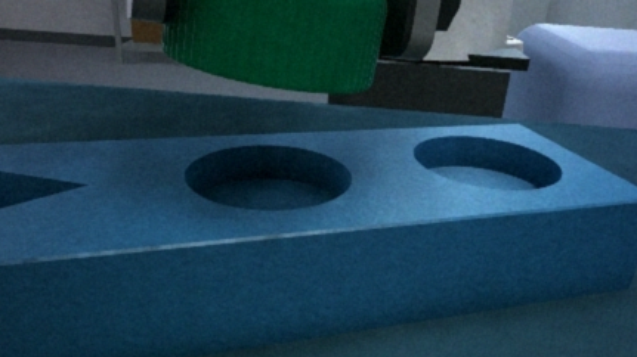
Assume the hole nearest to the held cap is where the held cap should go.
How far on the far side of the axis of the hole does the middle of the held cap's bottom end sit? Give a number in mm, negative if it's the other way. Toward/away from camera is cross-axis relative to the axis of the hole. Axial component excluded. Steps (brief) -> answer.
Bottom at (269, 63), hole at (269, 173)
Gap along the axis ≈ 32.5 mm
Pushed straight in, it lands at (268, 208)
Its miss has a component of 34.3 px nearer to the camera
Scale that way ≈ 1.71 px/mm
Offset = 34.3 / 1.71 = 20.1 mm
=> -20.1

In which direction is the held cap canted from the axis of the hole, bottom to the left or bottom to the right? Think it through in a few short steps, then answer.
Bottom at (269, 63)
10 mm back along its center line: (277, 11)
If it were straight, that would be at (270, 11)
The difference has a component of 6.7 px to the right
At about 5.21 px/mm, that's 6.7 / 5.21 = 1.3 mm
Its upper end leans asin(1.3 / 10) = 7° that way, so its bottom points to the left
=> left

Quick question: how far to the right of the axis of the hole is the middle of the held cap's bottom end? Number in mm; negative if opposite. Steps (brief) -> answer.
Bottom at (269, 63), hole at (269, 173)
Gap along the axis ≈ 32.5 mm
Pushed straight in, it lands at (268, 208)
Its miss has a component of 1.0 px to the left
Scale that way ≈ 4.14 px/mm
Offset = 1.0 / 4.14 = 0.2 mm
=> -0.2

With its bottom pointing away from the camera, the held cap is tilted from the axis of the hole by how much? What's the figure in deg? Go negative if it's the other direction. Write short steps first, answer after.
If it were straight, the held cap would be seen about 78° from end-on
It's seen about 79° from end-on
Its upper end leans 79 - 78 = 1° further from the camera, so its bottom points nearer to the camera
=> -1

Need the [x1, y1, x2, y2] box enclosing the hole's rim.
[184, 145, 351, 210]

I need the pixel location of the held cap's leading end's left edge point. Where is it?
(162, 44)

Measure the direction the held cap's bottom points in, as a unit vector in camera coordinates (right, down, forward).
[-0.19, 0.89, 0.41]

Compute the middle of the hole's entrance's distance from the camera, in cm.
14.6 cm

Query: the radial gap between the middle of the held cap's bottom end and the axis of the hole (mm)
20.1
